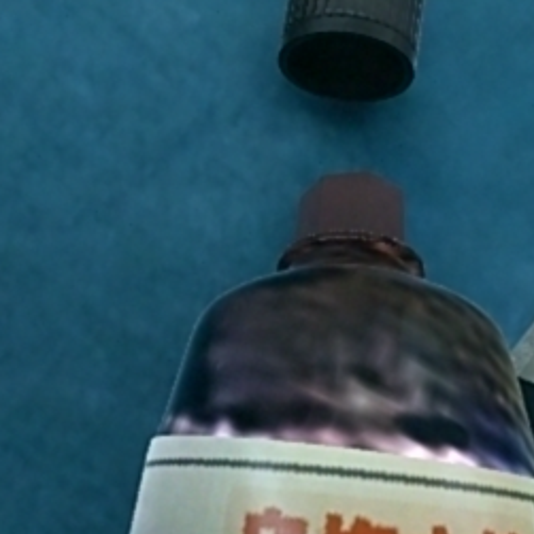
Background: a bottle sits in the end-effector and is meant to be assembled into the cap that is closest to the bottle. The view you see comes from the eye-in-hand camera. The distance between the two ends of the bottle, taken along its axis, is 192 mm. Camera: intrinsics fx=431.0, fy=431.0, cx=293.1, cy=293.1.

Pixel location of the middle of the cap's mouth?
(345, 71)

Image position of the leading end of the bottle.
(352, 207)

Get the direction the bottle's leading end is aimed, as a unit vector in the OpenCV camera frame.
[0.09, -0.88, 0.46]

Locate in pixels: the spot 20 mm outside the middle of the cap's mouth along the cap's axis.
(331, 159)

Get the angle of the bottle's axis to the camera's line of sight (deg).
51

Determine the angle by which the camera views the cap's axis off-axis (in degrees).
62

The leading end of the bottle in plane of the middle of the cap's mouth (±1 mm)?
No

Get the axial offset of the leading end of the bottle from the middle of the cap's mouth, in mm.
29

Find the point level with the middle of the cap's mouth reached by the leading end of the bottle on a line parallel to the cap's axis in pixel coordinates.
(370, 85)

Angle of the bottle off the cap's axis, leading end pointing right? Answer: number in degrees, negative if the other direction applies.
-4

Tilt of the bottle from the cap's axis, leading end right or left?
Left

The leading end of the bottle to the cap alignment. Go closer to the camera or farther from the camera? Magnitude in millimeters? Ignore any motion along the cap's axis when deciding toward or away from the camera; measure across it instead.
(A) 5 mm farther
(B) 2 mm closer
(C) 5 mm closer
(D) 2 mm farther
C

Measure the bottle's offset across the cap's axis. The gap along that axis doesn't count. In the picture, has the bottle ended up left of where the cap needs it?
No

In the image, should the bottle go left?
Yes

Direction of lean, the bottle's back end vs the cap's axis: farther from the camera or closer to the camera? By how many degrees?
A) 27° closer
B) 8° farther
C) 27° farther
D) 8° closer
A
